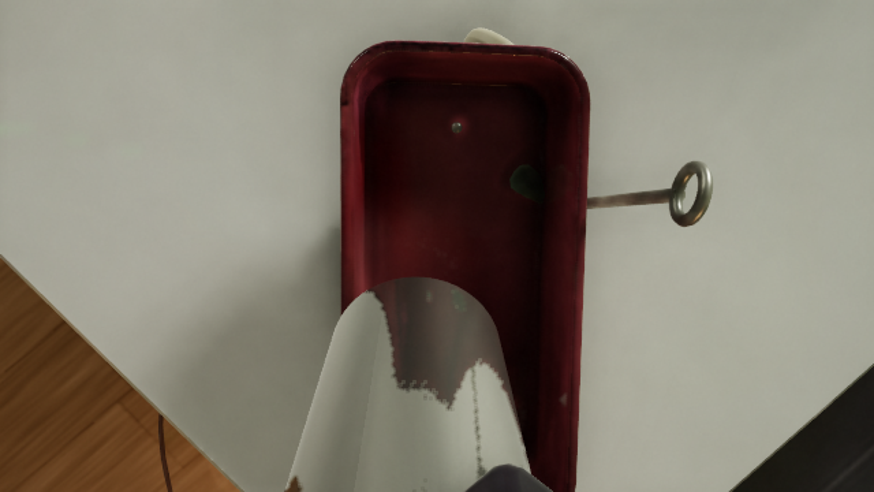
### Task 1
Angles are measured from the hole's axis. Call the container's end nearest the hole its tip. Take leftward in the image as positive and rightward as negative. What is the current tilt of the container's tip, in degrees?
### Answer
-3.6°
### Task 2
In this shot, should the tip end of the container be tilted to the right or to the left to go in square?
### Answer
It should be tilted to the left.
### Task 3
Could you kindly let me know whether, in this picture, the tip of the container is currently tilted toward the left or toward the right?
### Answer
The tip is tilted toward the right.
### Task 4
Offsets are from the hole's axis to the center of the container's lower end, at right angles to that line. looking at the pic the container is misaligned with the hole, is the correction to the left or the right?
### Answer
to the right
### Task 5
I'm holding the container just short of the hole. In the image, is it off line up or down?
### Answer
down
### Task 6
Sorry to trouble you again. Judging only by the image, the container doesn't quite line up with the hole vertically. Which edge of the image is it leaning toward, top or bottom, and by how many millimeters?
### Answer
Bottom, 7.9 mm
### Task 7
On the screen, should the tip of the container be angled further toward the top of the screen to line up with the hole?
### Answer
No
